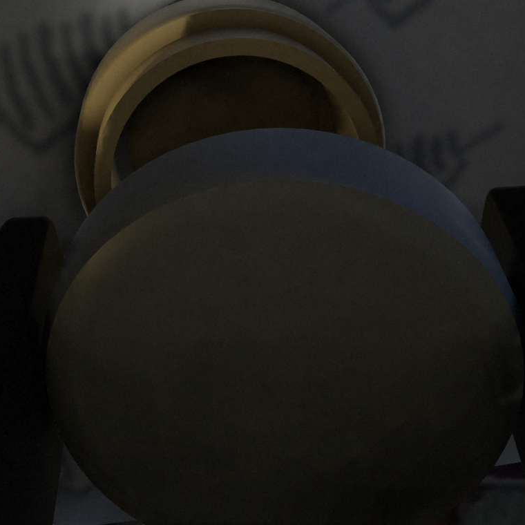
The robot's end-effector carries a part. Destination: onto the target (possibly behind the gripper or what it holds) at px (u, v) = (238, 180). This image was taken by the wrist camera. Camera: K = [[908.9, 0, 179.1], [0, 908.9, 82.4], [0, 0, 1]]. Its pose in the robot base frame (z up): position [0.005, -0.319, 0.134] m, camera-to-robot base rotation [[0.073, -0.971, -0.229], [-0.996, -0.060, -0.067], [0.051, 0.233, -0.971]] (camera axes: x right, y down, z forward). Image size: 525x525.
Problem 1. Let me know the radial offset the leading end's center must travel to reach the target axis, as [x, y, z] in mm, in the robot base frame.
[4.0, 0.6, 0.0]
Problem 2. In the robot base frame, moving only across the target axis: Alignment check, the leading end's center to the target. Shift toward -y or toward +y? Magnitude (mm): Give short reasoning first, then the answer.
Move to the right ≈ 0.9 mm, along [0.38, -0.93, 0.00]
Move further from the camera ≈ -3.9 mm, along [-0.93, -0.38, 0.00]
y: 0.9 × -0.93 + -3.9 × -0.38 = 0.6 mm
=> 0.6 mm +y
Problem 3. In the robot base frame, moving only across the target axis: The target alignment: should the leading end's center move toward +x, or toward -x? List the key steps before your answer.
Move to the right ≈ 0.9 mm, along [0.38, -0.93, 0.00]
Move further from the camera ≈ -3.9 mm, along [-0.93, -0.38, 0.00]
x: 0.9 × 0.38 + -3.9 × -0.93 = 4.0 mm
=> +x
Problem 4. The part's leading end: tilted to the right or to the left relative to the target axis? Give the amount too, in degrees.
9 degrees right
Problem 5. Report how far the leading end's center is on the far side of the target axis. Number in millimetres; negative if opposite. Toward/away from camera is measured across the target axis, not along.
3.9
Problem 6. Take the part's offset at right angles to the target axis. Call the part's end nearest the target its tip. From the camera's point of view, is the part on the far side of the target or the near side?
The far side
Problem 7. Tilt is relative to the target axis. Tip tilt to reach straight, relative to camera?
6° away from the camera.
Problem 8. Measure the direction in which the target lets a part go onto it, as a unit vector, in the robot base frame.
[0.00, 0.00, -1.00]
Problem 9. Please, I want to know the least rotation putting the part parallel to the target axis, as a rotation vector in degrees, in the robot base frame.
[6, 9, 0]
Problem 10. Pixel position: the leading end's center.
[276, 326]
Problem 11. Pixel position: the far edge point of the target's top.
[279, 305]
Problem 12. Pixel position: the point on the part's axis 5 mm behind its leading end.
[278, 364]
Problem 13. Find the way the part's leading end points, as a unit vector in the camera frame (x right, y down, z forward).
[0.06, -0.38, 0.92]
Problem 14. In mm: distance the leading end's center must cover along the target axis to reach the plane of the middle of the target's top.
27.2 mm
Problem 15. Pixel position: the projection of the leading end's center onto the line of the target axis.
[274, 284]
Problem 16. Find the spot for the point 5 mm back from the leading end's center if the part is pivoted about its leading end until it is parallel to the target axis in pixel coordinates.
[285, 356]
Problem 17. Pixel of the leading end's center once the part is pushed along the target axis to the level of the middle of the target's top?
[240, 212]
